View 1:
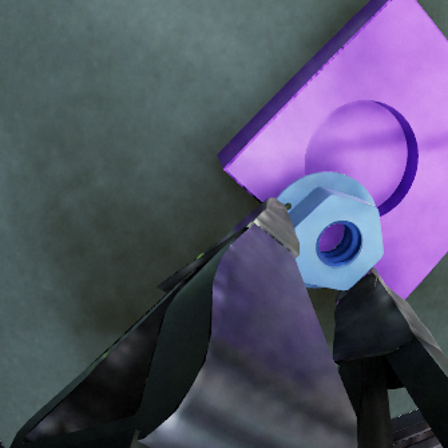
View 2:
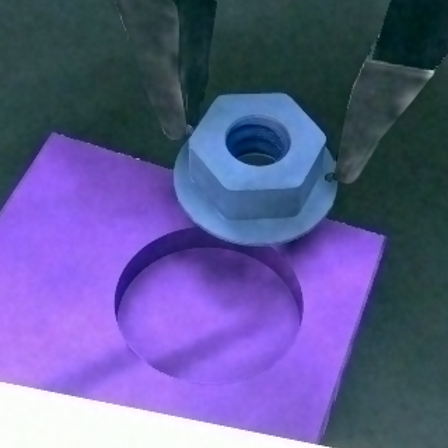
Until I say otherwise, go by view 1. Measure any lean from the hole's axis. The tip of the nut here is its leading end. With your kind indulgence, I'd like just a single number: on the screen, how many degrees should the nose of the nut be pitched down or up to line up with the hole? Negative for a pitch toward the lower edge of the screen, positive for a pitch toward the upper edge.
+2°
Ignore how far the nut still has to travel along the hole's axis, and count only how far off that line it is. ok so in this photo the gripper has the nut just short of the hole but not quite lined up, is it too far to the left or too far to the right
too far to the left
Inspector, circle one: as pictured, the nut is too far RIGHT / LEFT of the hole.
Left
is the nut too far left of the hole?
yes
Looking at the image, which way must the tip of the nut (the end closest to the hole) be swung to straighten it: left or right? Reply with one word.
right
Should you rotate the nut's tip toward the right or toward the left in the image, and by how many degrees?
Toward the right, 3°
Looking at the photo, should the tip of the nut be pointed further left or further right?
It should be pointed further right.
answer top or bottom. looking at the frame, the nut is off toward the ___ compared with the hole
bottom
